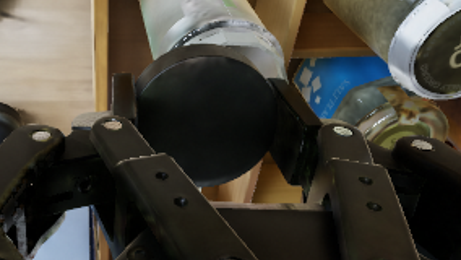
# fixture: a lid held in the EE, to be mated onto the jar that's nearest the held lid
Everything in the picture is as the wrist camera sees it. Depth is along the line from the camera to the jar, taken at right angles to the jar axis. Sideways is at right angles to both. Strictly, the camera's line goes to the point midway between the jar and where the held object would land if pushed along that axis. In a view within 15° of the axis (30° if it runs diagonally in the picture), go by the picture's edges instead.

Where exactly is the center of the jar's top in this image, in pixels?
[228, 93]
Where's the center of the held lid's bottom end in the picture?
[198, 110]
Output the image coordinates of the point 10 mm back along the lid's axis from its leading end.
[203, 123]
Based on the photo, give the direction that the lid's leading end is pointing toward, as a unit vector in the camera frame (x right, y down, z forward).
[-0.03, -0.41, 0.91]
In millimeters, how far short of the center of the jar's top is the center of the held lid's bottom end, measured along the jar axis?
6.0 mm
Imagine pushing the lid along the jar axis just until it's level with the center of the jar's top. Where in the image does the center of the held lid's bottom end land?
[194, 100]
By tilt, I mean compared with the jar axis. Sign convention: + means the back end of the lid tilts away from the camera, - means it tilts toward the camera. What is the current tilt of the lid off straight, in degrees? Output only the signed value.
-12
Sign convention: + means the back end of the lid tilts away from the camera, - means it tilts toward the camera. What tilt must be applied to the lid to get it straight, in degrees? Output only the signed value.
+12
